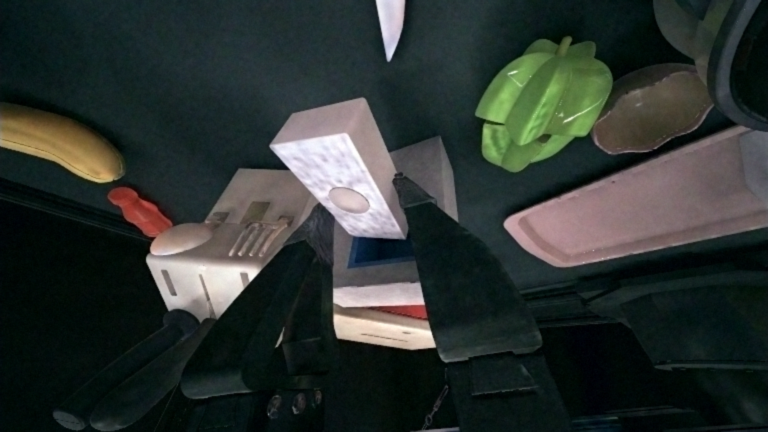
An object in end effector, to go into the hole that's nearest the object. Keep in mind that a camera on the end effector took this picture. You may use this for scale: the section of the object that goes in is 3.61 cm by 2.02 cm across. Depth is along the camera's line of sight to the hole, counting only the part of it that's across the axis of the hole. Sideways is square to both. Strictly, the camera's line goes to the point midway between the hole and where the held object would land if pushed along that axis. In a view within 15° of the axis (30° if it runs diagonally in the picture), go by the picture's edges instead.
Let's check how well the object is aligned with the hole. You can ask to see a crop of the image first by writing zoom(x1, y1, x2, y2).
zoom(260, 50, 470, 260)
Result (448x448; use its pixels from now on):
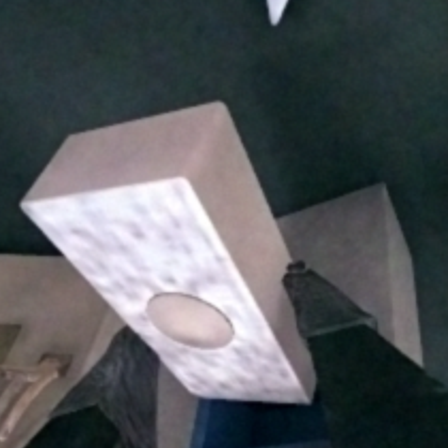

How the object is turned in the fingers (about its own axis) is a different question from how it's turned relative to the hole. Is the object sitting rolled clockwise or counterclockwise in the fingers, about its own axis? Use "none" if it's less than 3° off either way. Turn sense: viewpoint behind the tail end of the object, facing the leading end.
clockwise
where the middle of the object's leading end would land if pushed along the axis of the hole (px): (263, 374)
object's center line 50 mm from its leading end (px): (175, 242)

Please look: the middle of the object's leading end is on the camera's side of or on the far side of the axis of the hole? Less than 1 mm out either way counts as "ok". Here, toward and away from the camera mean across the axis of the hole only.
far side

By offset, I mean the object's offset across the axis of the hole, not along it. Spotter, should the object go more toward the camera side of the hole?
Yes
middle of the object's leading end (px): (259, 370)

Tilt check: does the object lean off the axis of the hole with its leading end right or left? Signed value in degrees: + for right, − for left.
-5

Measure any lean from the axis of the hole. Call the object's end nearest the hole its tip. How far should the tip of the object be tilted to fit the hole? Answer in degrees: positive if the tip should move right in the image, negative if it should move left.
+5°
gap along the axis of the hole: 3 mm

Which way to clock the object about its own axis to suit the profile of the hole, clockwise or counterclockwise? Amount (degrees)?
counterclockwise, 9°
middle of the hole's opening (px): (272, 402)

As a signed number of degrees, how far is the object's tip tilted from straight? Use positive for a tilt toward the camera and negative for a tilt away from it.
-6°

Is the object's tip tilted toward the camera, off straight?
No.
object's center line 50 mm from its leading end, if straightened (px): (149, 247)
